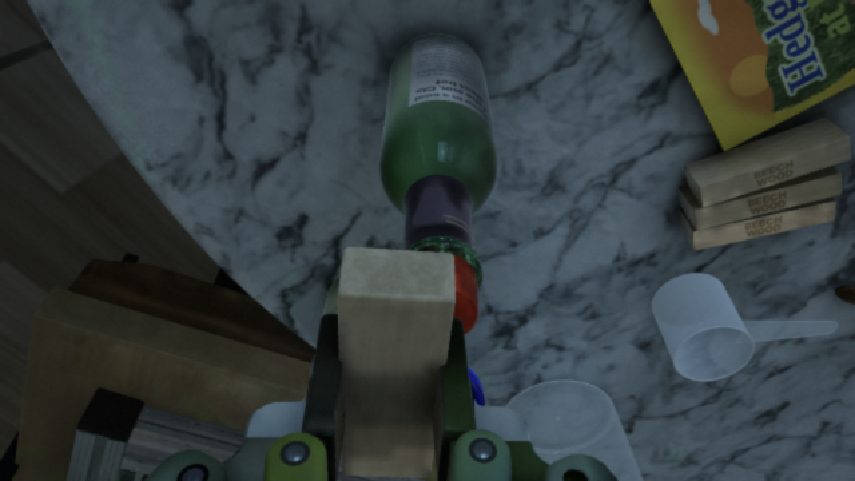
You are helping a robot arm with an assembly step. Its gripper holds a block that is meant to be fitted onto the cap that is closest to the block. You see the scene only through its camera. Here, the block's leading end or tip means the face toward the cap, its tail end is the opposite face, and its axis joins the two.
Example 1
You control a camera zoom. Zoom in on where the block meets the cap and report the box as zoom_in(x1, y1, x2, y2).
zoom_in(210, 161, 530, 481)
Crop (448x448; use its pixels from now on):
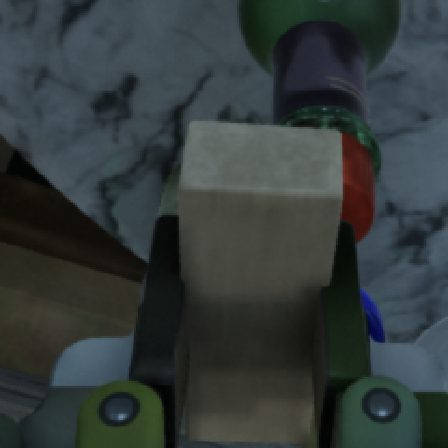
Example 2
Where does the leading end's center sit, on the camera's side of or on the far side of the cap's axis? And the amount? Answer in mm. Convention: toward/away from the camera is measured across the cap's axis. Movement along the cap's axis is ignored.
camera's side, 7.8 mm
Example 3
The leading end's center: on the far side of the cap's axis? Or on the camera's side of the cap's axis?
camera's side
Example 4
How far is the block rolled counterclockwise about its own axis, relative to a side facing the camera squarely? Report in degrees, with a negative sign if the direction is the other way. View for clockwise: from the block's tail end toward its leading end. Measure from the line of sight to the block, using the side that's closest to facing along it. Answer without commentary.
-1
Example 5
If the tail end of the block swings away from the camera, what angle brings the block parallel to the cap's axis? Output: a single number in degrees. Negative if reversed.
-5
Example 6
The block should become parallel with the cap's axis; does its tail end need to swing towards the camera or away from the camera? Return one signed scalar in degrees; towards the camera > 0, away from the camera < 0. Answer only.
5
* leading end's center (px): [257, 266]
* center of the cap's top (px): [322, 217]
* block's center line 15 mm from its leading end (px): [254, 333]
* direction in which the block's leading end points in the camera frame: [-0.01, -0.67, 0.75]
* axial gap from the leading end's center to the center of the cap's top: 22.2 mm
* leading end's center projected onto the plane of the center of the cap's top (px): [261, 188]
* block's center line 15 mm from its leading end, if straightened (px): [253, 328]
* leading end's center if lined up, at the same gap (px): [324, 295]
